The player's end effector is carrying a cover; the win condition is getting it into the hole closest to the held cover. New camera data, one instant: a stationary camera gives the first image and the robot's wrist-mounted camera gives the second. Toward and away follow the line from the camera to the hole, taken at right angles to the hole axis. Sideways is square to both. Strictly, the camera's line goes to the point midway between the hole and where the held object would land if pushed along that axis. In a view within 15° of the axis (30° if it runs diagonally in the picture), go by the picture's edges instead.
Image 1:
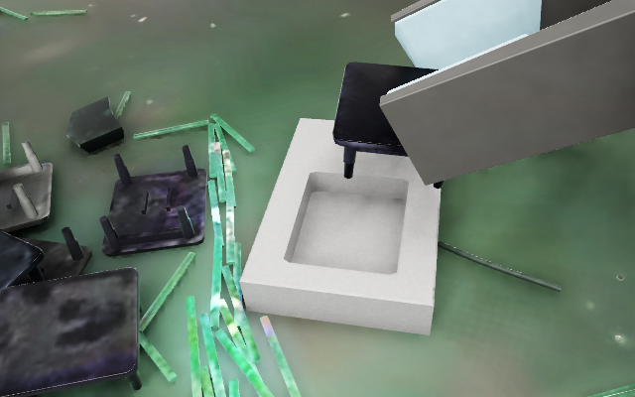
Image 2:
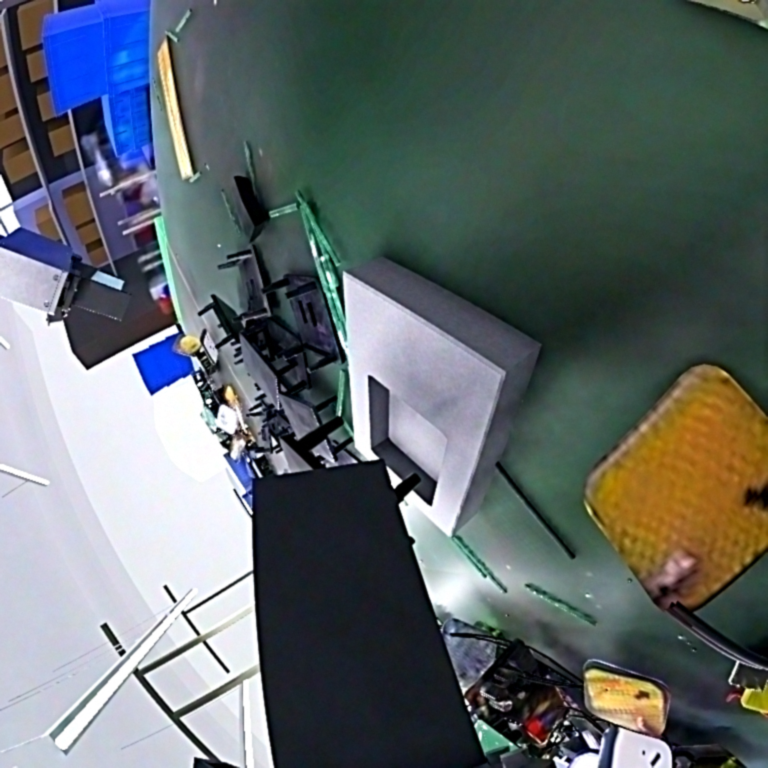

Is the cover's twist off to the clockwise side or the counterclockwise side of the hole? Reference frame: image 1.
counterclockwise
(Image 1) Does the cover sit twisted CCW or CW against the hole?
It sits twisted 3° CCW.
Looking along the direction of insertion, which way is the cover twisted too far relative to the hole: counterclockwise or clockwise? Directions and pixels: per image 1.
counterclockwise
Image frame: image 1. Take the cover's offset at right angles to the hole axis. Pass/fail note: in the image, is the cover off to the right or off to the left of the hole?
Off to the right
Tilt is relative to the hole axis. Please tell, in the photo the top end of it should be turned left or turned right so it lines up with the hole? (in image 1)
left
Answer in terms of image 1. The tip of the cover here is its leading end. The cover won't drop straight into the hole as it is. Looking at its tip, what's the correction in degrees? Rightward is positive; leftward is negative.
+4°
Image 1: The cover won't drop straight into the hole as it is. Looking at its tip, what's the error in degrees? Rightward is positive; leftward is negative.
-4°
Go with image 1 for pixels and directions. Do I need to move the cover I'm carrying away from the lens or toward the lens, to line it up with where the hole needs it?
I need to move it toward the lens.
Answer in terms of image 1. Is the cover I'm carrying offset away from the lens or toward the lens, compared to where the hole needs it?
It's offset away from the lens.
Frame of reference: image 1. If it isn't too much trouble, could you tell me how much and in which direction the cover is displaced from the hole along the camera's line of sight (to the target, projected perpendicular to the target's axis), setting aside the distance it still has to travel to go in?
12.7 mm away from the camera
